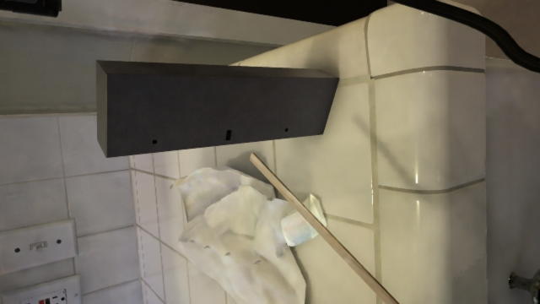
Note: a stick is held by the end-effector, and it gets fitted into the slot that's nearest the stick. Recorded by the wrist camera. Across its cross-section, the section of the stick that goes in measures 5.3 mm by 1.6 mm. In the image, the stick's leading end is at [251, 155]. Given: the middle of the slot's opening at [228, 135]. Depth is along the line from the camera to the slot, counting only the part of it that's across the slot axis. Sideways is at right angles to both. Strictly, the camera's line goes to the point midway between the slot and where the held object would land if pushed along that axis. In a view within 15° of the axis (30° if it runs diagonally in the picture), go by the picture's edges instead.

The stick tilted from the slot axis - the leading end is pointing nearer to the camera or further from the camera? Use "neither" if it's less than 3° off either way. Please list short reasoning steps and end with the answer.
If it were straight, the stick would be seen about 45° from end-on
It's seen about 65° from end-on
Its rear end leans 65 - 45 = 20° further from the camera, so its leading end points nearer to the camera
Final answer: Nearer
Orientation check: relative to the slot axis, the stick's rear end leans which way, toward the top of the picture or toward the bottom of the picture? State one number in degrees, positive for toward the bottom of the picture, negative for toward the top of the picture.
+3
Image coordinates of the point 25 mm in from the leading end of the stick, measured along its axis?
[282, 187]
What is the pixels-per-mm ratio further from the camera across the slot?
1.3
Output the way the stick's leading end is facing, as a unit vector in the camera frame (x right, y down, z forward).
[-0.65, -0.65, 0.40]
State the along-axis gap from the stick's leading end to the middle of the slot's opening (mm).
26.3
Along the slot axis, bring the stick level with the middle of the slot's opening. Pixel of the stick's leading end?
[228, 134]
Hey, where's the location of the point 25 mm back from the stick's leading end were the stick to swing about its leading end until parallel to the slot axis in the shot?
[277, 179]
